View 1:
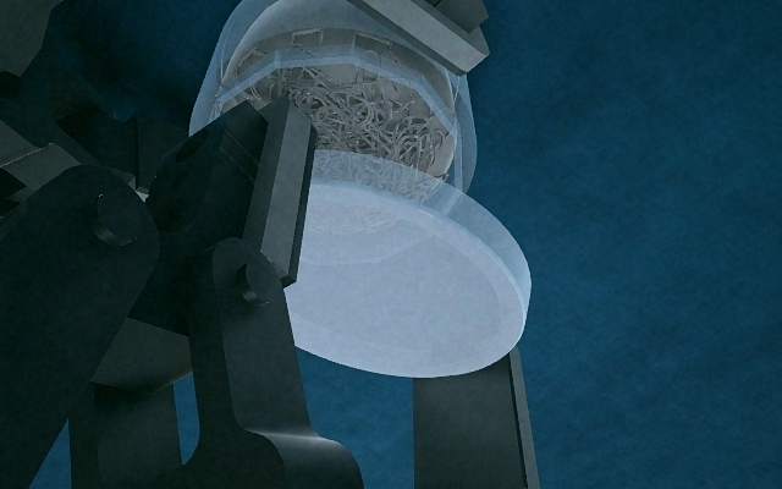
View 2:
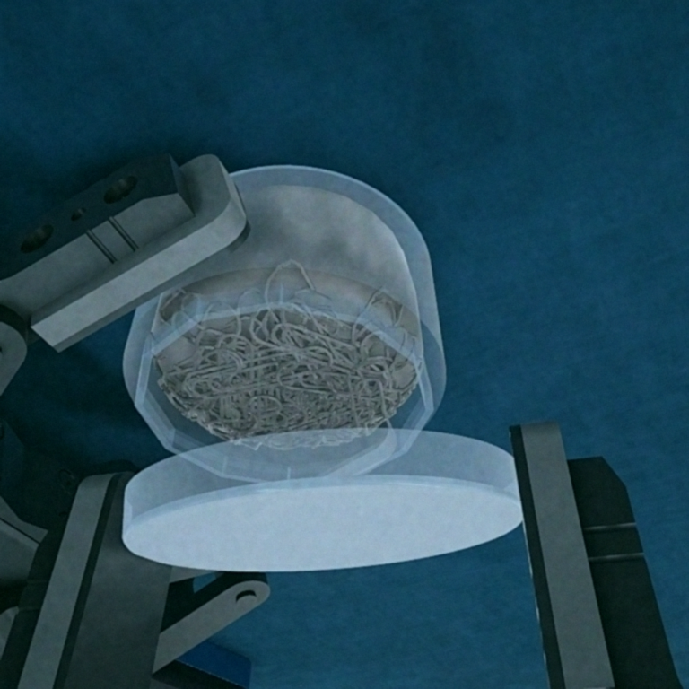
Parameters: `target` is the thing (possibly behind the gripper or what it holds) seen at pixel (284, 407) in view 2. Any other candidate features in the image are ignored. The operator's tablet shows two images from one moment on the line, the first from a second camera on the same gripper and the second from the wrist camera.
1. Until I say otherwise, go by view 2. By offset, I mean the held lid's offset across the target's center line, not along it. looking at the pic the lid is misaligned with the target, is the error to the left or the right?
to the right

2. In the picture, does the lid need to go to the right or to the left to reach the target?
It needs to go to the left.

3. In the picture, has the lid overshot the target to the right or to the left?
It has overshot to the right.

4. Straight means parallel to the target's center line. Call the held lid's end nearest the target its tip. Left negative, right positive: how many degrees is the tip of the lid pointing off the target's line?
-5°

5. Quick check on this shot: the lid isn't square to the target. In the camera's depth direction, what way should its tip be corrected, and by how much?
Away from the camera, 17°

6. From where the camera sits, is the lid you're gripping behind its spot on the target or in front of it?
In front

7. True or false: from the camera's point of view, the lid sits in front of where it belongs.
True

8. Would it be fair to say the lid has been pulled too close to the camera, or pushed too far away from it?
pulled
